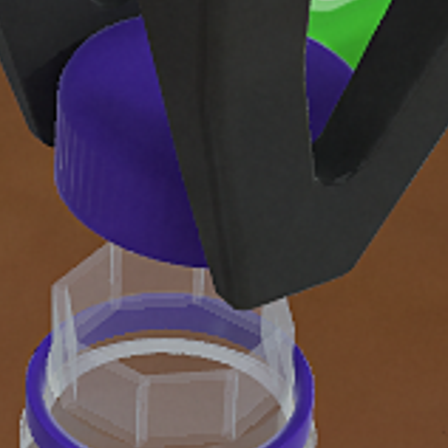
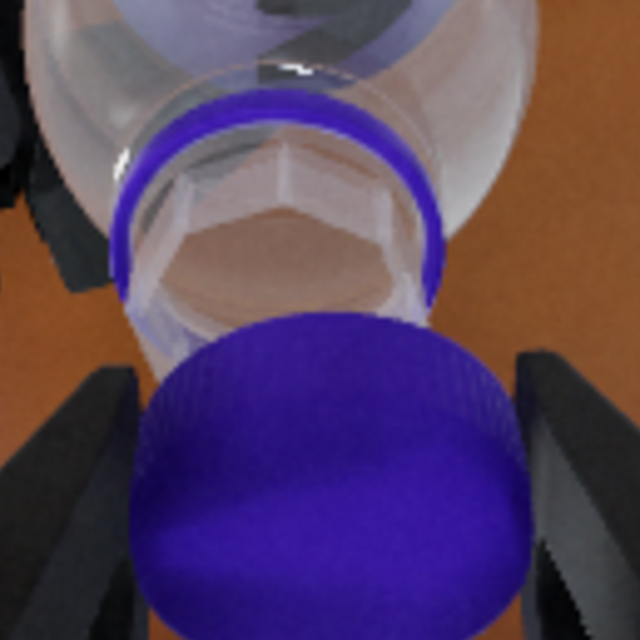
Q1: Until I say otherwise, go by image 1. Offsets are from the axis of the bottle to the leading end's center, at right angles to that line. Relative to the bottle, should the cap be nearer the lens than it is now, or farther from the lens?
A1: Nearer
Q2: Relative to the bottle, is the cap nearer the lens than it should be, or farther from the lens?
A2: Farther
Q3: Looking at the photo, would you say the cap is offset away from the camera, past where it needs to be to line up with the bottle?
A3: Yes
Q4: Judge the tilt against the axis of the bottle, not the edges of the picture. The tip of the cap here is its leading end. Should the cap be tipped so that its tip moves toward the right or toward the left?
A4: Its tip should move toward the right.
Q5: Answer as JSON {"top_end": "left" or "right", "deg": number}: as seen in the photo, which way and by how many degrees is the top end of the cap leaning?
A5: {"top_end": "right", "deg": 4}
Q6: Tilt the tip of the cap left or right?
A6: Right
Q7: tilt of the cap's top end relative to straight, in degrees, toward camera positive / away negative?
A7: -3°
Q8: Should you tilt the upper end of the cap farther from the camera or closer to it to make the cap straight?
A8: closer
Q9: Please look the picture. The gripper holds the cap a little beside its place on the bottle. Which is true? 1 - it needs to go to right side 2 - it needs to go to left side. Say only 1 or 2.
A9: 2
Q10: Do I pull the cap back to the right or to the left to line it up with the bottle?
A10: left
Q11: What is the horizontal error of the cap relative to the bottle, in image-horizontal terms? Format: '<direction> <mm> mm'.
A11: right 2 mm
